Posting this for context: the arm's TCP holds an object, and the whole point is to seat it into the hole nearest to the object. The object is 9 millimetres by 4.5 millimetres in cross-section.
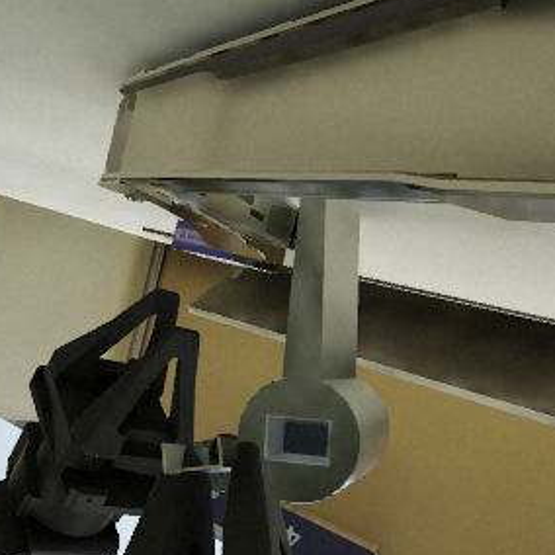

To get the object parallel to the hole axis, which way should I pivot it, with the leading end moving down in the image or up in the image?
up
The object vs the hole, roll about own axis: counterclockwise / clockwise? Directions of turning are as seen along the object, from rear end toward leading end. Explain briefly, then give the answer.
Across its leading end, its midline runs from [229, 445] to [232, 471]
Matched to the hole, that would run from [232, 445] to [229, 471]
So it's rolled about 11° counterclockwise
Answer: counterclockwise
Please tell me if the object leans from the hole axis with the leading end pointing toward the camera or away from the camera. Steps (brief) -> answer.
If it were straight, the object would be seen about 22° from end-on
It's seen about 13° from end-on
Its rear end leans 22 - 13 = 9° toward the camera, so its leading end points away from the camera
Answer: away
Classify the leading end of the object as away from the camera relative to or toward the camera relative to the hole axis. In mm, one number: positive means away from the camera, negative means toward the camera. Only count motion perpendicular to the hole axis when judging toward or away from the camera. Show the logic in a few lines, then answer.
Leading end at [231, 458], hole at [297, 440]
Gap along the axis ≈ 35.6 mm
Pushed straight in, it lands at [289, 440]
Its miss has a component of 7.5 px away from the camera
Scale that way ≈ 4.39 px/mm
Offset = 7.5 / 4.39 = 1.7 mm
Answer: +1.7
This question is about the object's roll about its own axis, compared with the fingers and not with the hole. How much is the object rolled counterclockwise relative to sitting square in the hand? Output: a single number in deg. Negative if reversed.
+1
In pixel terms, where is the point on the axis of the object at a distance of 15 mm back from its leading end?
[209, 456]
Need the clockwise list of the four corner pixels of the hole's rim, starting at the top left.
[268, 416], [329, 422], [326, 464], [266, 458]
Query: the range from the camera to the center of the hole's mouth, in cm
17.5 cm
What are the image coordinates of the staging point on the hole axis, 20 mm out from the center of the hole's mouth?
[268, 449]
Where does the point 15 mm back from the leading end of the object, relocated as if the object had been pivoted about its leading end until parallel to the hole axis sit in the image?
[197, 468]
